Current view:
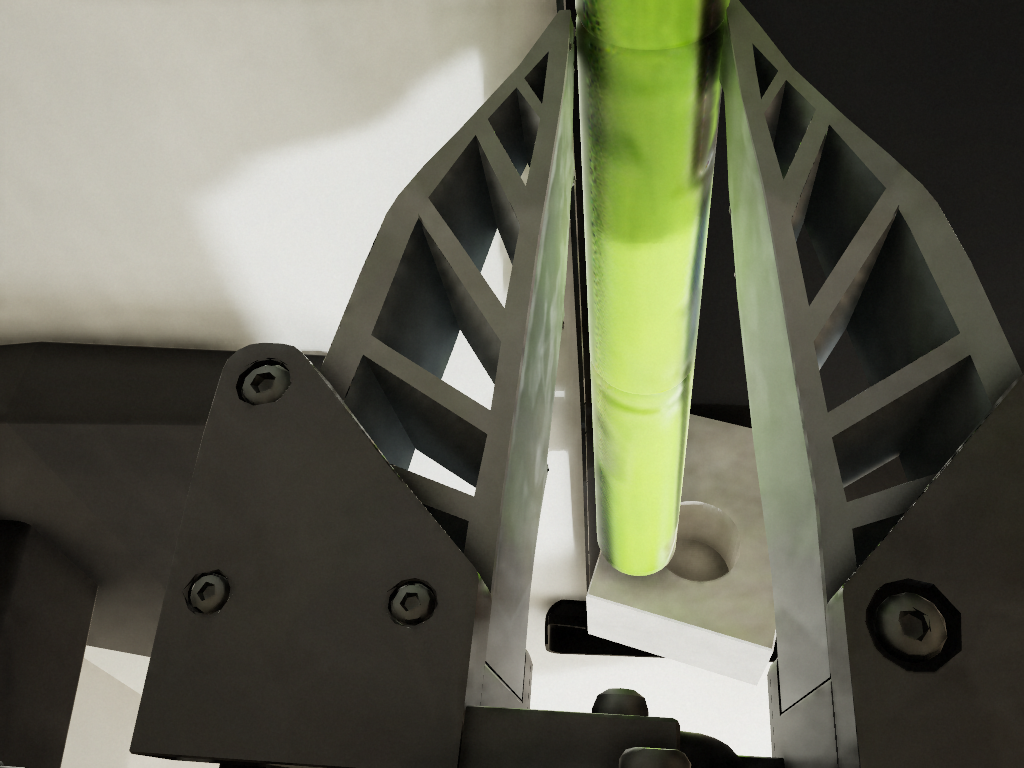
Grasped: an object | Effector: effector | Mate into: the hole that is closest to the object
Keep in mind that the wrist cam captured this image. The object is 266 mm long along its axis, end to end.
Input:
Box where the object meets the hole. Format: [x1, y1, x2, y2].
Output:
[460, 350, 770, 660]
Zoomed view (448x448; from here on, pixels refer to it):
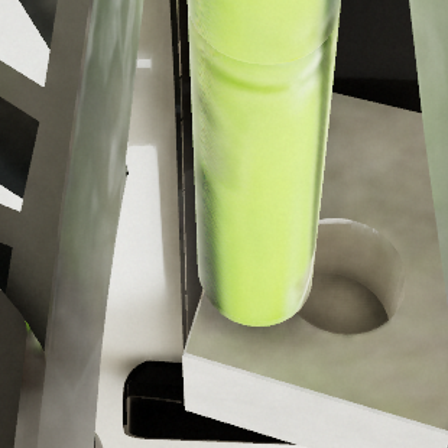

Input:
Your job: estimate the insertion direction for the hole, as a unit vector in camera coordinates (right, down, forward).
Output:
[0.09, 0.57, 0.82]

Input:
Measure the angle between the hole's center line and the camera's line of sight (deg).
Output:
25

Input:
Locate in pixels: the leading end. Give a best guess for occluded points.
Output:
[256, 279]

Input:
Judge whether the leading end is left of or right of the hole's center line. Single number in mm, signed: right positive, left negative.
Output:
-13.9

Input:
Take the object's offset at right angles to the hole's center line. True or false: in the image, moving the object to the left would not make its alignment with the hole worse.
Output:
False

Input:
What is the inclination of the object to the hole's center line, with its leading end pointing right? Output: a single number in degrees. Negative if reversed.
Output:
1

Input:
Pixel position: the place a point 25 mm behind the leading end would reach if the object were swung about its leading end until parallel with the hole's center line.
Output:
[261, 210]

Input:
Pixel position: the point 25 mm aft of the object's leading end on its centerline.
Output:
[259, 200]

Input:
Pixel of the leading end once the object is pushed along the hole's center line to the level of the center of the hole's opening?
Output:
[255, 287]

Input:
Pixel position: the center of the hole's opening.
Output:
[341, 274]

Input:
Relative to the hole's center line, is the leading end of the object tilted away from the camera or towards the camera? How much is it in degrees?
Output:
4 deg towards

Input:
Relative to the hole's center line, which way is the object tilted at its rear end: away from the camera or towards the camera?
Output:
away

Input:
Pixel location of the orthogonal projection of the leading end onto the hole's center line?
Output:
[342, 266]

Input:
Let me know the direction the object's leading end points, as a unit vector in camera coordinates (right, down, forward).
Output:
[0.09, 0.63, 0.77]

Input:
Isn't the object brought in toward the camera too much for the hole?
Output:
Yes

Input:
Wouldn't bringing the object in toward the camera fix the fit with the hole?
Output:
No
